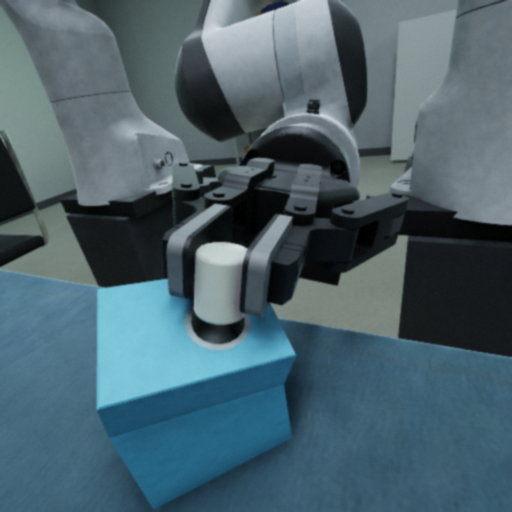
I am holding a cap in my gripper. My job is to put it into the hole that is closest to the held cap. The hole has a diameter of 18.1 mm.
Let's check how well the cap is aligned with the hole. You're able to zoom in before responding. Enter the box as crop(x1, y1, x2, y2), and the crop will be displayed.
crop(120, 200, 290, 370)
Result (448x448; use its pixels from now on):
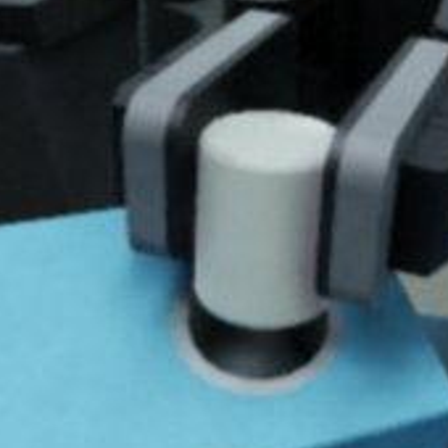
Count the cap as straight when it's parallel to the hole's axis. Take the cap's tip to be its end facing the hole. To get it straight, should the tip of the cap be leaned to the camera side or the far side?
Lean it 19° to the far side.
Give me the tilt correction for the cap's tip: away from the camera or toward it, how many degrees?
Away from the camera, 19°
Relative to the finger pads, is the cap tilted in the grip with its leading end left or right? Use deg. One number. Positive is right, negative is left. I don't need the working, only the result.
0
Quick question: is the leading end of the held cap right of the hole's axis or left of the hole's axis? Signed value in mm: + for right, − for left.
0.3
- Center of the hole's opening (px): [259, 318]
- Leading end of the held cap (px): [264, 292]
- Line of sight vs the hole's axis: 37 degrees
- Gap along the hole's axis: 5.1 mm
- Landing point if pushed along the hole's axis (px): [262, 316]
